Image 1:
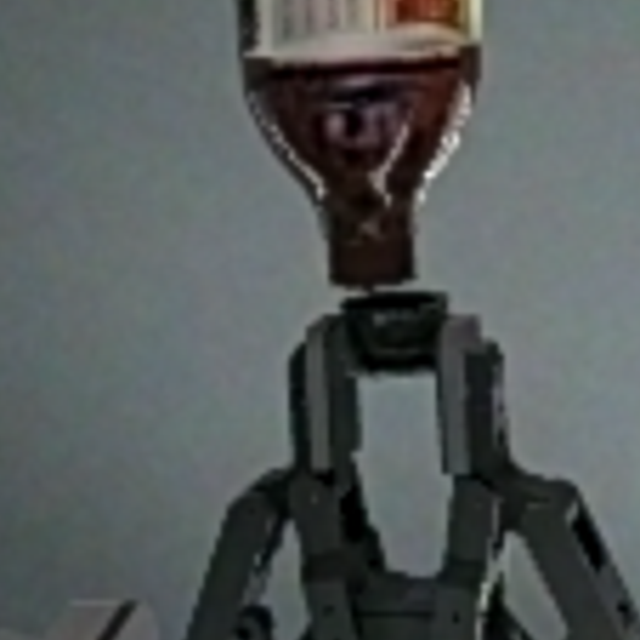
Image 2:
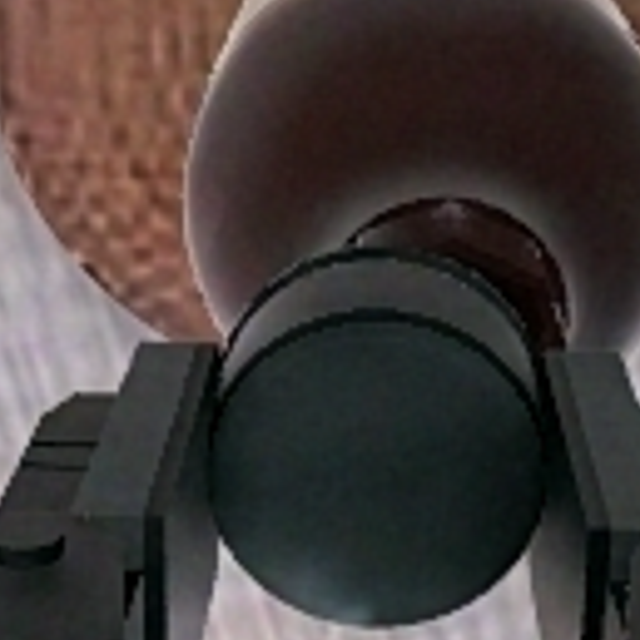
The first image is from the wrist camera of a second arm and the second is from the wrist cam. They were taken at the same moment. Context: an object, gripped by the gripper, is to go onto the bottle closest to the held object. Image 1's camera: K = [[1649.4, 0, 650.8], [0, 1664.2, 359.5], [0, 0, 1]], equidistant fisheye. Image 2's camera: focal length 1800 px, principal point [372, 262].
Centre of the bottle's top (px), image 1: [372, 280]
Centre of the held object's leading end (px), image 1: [394, 301]
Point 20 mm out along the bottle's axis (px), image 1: [377, 355]
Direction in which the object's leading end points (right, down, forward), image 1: [-0.03, -0.97, -0.24]
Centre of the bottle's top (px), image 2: [446, 359]
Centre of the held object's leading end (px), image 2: [378, 398]
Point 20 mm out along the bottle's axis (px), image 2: [452, 443]
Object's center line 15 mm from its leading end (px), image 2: [376, 467]
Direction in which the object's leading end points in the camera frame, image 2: [0.02, -0.31, 0.95]
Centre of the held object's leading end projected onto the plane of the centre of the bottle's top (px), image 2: [379, 379]
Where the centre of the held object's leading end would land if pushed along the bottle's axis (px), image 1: [392, 282]

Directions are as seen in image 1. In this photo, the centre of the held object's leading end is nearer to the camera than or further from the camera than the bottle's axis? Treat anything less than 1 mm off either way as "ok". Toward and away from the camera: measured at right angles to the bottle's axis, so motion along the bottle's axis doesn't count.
Nearer

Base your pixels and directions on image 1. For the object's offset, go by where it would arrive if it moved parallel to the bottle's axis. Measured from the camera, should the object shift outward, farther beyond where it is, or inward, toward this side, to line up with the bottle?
Outward

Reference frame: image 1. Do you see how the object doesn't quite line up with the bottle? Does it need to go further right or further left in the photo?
It needs to go further left.

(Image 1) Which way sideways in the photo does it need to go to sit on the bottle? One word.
left

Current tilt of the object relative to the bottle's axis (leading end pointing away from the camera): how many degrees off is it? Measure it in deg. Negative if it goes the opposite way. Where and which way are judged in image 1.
1

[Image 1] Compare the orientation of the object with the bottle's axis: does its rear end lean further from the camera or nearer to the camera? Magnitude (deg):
Nearer, 1°

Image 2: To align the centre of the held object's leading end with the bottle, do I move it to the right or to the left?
Right

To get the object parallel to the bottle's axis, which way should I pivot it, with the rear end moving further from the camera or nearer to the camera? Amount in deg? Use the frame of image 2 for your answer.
Nearer, 1°
